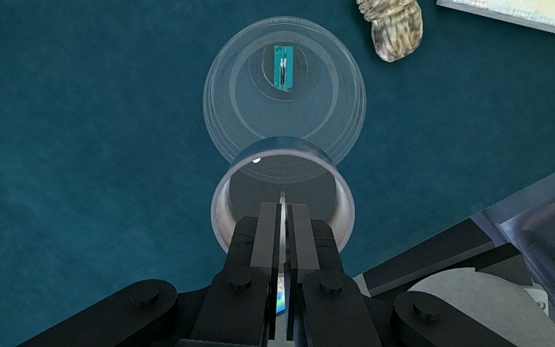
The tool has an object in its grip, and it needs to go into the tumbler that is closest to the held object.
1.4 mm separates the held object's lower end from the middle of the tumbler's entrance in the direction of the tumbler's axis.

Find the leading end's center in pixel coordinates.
x=282, y=192
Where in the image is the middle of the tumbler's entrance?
x=284, y=109
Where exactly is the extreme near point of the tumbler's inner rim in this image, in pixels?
x=283, y=31
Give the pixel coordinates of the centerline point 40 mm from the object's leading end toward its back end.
x=282, y=247
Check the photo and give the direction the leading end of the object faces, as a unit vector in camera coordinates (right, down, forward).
[0.01, -0.37, 0.93]
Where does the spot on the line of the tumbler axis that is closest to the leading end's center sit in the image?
x=284, y=110
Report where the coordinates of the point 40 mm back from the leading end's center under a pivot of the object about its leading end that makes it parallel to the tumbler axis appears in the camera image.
x=282, y=248
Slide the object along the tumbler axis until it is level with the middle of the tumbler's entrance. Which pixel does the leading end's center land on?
x=282, y=190
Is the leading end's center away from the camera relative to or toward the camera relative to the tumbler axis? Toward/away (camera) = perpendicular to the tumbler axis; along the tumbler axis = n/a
away
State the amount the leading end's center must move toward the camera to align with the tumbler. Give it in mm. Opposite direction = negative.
33.5
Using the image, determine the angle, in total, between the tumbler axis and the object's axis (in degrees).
0°
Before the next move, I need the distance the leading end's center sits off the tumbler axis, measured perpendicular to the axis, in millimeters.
33.5 mm
